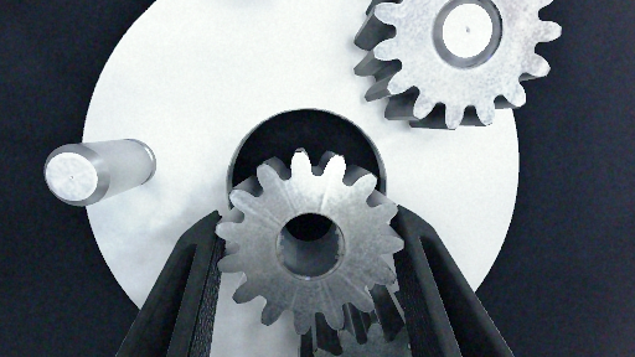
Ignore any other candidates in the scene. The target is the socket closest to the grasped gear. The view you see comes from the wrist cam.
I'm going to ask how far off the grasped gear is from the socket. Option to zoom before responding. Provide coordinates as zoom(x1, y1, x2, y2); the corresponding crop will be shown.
zoom(140, 10, 480, 350)
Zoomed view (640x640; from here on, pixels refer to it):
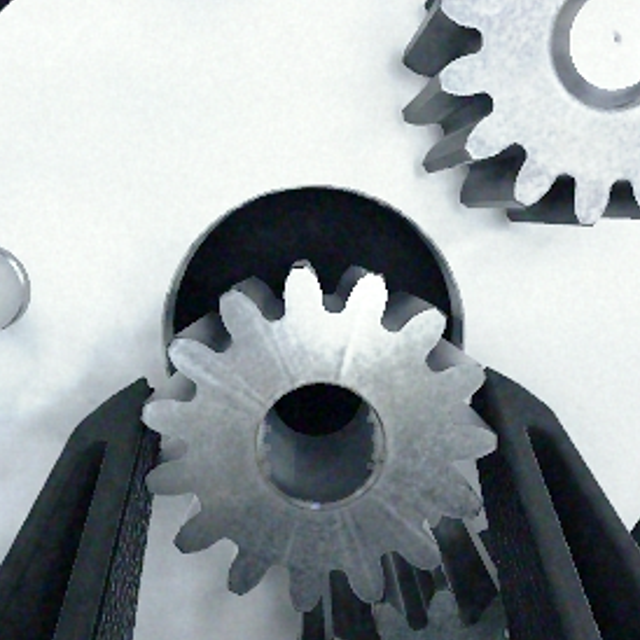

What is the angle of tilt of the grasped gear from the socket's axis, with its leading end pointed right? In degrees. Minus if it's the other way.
0

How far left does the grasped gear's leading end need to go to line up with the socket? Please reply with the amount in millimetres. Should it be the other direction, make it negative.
+0.2

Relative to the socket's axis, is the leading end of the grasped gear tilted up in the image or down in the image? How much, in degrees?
down, 4°

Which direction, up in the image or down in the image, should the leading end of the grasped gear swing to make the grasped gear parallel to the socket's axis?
up

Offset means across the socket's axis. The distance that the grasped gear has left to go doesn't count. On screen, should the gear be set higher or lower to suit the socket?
higher

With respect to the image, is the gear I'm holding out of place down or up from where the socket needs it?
down

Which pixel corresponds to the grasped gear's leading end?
[316, 391]

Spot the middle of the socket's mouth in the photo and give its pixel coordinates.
[315, 339]

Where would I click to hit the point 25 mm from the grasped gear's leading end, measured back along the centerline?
[320, 442]

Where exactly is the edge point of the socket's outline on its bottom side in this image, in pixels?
[316, 480]

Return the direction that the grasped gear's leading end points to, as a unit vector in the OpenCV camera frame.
[-0.04, -0.12, 0.99]

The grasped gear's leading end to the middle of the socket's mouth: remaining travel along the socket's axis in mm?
Can't tell exactly when looking along the axis: about 0 to 7 mm. A look from the side would help.

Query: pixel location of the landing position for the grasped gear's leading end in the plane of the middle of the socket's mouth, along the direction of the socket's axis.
[316, 383]

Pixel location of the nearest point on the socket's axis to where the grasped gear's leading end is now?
[315, 345]

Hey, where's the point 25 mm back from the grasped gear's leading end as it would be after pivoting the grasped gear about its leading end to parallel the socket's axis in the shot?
[321, 454]
